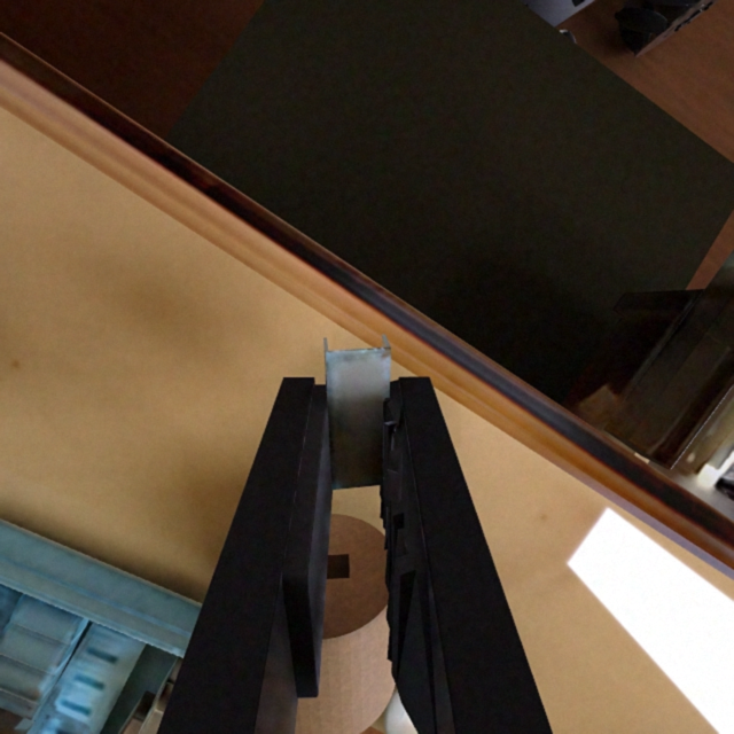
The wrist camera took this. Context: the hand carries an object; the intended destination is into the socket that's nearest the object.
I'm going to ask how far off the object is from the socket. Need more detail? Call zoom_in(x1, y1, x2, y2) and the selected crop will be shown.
zoom_in(150, 290, 560, 700)
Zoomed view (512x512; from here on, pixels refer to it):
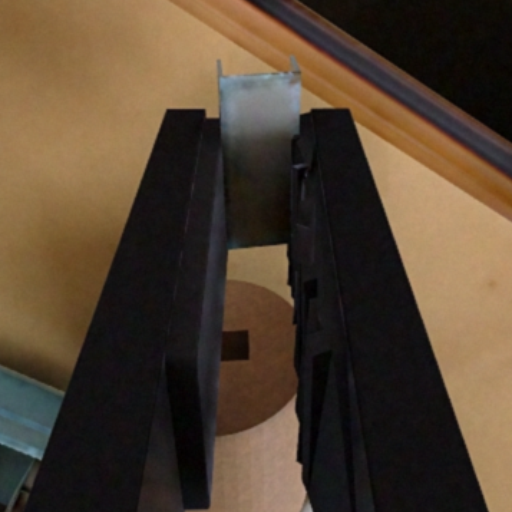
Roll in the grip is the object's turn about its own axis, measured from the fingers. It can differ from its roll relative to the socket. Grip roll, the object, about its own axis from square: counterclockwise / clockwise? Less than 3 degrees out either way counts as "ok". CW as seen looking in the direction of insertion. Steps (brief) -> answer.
Across its leading end, its midline runs from [225, 237] to [292, 230]
Square in the fingers, that would run from [225, 234] to [293, 233]
So it's rolled about 7° counterclockwise
Answer: Counterclockwise
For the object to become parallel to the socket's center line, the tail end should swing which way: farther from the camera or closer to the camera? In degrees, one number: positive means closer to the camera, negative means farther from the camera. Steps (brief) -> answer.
Leading end at [259, 234]
30 mm back along its center line: [258, 83]
If it were straight, that would be at [256, 77]
The difference has a component of 5.6 px closer to the camera
At about 2.52 px/mm, that's 5.6 / 2.52 = 2.2 mm
Its tail end leans asin(2.2 / 30) = 4° that way, so its leading end points farther from the camera
Answer: -4
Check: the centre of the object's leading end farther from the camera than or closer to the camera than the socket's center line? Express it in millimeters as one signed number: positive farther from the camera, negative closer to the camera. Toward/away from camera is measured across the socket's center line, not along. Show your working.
Leading end at [259, 234], socket at [215, 346]
Gap along the axis ≈ 24.6 mm
Pushed straight in, it lands at [261, 336]
Its miss has a component of 6.8 px farther from the camera
Scale that way ≈ 4.15 px/mm
Offset = 6.8 / 4.15 = 1.6 mm
Answer: +1.6
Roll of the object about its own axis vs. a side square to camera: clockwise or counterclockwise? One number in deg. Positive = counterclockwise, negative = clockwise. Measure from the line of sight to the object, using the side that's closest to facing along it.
+7
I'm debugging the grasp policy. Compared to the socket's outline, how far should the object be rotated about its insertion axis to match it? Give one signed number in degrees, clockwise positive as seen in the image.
4°
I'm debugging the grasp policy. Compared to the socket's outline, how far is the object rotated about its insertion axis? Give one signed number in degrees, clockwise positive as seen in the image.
-4°
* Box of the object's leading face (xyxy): [224, 219, 295, 249]
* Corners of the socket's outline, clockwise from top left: [183, 333], [248, 329], [249, 359], [180, 363]
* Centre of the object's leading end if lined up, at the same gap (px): [209, 242]
